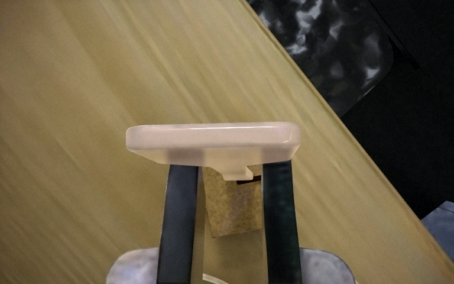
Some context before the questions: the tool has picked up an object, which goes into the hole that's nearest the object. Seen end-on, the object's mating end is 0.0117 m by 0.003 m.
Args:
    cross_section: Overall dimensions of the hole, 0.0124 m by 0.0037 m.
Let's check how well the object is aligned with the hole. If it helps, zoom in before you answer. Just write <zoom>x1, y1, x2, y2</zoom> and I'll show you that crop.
<zoom>190, 130, 290, 230</zoom>
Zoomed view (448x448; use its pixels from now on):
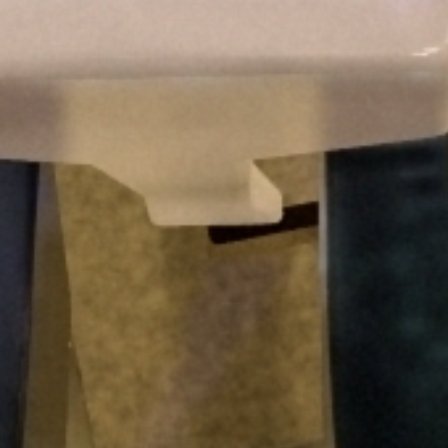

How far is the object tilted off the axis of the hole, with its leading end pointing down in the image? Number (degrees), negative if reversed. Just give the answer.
+6

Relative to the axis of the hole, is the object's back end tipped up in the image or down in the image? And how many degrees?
Up, 6 degrees

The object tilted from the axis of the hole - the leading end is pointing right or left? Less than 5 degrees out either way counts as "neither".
neither

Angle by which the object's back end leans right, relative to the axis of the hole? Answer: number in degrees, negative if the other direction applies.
-1

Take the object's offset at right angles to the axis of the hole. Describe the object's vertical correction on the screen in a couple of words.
Move it down

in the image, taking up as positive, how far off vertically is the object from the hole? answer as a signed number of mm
+2.3 mm

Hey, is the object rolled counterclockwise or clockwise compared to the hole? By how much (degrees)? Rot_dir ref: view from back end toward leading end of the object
Clockwise, 10 degrees

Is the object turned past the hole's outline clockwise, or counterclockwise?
clockwise

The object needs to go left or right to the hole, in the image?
Right

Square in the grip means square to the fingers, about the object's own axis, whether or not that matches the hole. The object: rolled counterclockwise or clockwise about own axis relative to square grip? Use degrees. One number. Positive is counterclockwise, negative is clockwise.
+1
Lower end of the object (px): [216, 208]
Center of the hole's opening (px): [271, 230]
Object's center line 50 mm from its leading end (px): [200, 183]
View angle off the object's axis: 2 degrees

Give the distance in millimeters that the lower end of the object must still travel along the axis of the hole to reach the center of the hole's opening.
Unclear from nearly end-on: probably 0 to 18 mm. A look from the side would help.
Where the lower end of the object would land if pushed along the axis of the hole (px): [216, 204]
